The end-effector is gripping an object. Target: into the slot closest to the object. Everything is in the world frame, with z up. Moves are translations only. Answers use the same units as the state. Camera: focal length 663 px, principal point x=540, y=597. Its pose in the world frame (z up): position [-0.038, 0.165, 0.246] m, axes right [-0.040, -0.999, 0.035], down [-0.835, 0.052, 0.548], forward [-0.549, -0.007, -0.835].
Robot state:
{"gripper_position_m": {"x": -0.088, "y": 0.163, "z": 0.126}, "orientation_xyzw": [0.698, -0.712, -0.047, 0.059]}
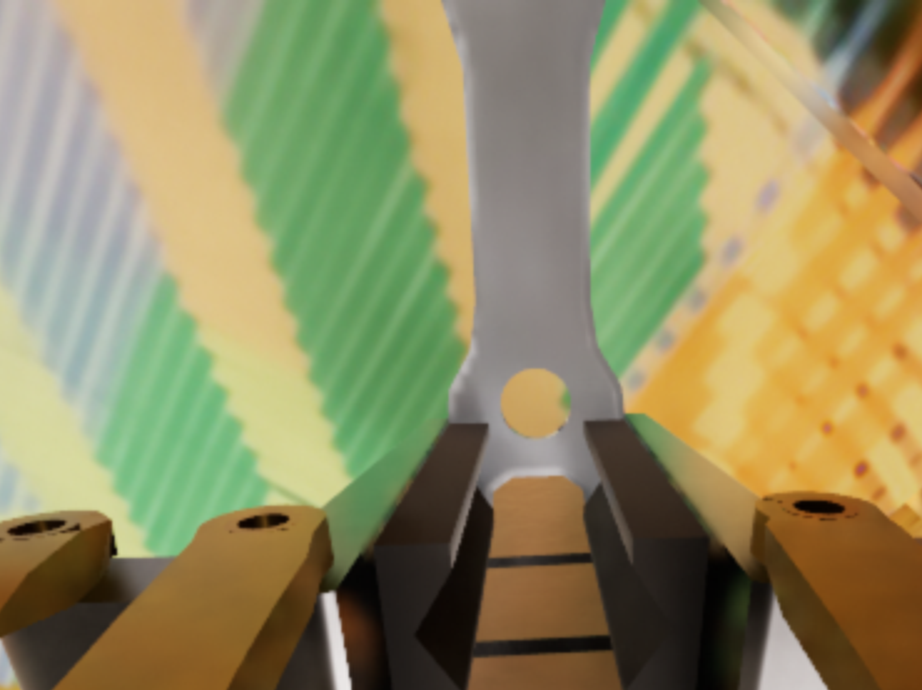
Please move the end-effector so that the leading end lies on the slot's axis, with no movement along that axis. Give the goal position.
{"x": -0.088, "y": 0.163, "z": 0.126}
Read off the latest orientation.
[0.698, -0.712, -0.047, 0.059]
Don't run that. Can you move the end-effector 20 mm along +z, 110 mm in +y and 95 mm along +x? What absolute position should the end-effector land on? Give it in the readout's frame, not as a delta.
{"x": 0.007, "y": 0.273, "z": 0.146}
